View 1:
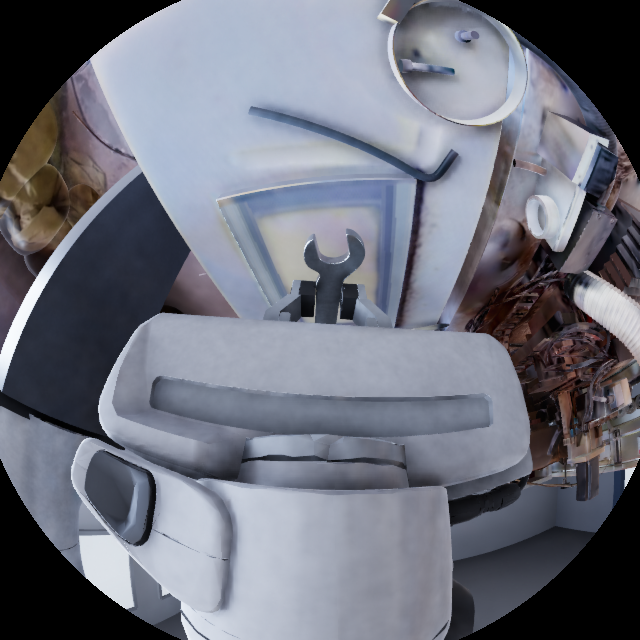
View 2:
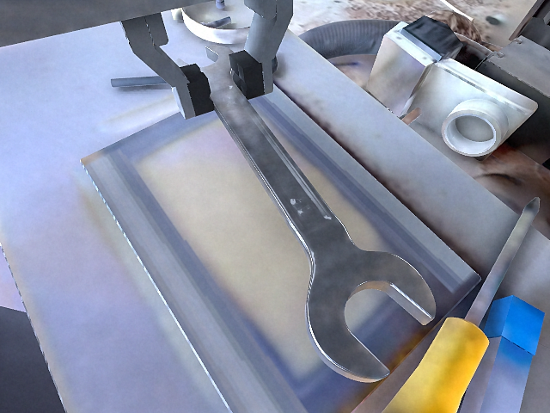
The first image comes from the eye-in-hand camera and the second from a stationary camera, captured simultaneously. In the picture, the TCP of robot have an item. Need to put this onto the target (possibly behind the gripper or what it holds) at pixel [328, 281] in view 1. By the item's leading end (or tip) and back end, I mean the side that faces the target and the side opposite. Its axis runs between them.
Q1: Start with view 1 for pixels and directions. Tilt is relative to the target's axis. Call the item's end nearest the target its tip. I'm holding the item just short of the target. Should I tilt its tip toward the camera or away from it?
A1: Toward the camera.

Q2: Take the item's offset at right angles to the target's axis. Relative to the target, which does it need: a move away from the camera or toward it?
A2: away

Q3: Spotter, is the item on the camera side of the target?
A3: Yes

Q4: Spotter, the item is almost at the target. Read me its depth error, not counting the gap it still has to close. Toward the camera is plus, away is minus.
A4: +1.4 mm

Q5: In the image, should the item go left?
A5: No
